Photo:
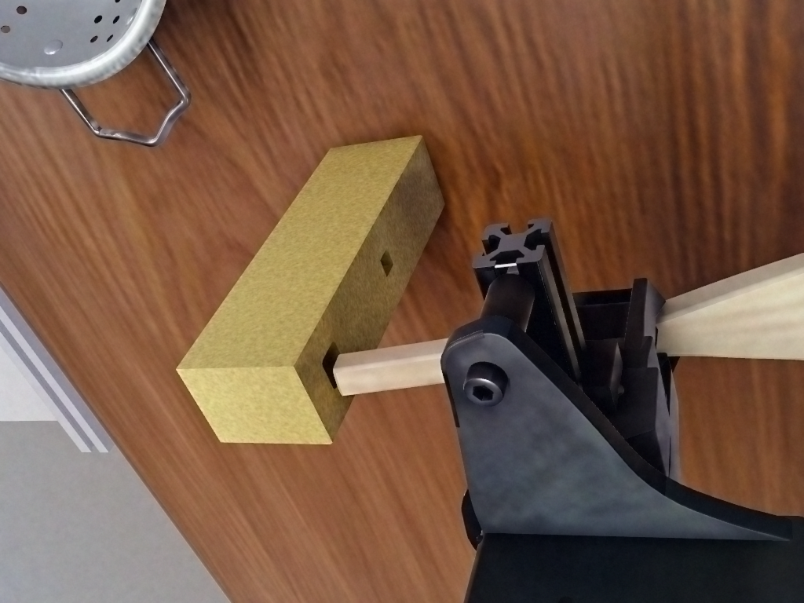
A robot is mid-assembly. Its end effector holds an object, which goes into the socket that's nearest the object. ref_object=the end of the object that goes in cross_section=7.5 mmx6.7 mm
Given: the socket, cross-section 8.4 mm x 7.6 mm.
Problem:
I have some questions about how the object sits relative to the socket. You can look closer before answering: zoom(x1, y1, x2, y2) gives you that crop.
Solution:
zoom(290, 320, 460, 490)
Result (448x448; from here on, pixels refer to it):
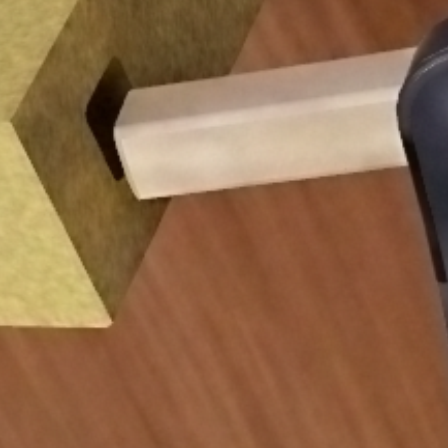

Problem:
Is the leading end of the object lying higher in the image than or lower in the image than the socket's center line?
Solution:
Lower

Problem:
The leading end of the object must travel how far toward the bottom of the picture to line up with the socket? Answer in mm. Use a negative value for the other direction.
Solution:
-2

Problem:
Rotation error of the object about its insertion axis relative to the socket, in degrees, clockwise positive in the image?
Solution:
+7

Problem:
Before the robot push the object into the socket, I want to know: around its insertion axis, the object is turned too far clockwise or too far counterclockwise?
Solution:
Too far clockwise

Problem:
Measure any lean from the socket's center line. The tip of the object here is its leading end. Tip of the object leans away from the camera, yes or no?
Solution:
No

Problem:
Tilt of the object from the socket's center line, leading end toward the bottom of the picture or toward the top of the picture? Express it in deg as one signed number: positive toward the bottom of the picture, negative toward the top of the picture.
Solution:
6

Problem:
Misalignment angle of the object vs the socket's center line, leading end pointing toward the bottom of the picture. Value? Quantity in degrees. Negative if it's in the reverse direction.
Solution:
6

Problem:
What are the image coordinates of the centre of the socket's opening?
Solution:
[116, 118]

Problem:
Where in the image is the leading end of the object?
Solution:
[127, 145]

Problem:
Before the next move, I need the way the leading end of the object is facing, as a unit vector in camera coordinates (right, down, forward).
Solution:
[-0.94, 0.14, 0.30]

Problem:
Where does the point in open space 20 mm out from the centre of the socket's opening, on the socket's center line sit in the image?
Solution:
[334, 113]

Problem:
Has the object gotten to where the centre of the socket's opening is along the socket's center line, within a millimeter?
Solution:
Yes

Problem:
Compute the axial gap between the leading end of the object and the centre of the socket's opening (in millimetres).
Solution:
1

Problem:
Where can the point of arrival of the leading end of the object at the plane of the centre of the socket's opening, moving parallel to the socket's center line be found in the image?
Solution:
[119, 145]
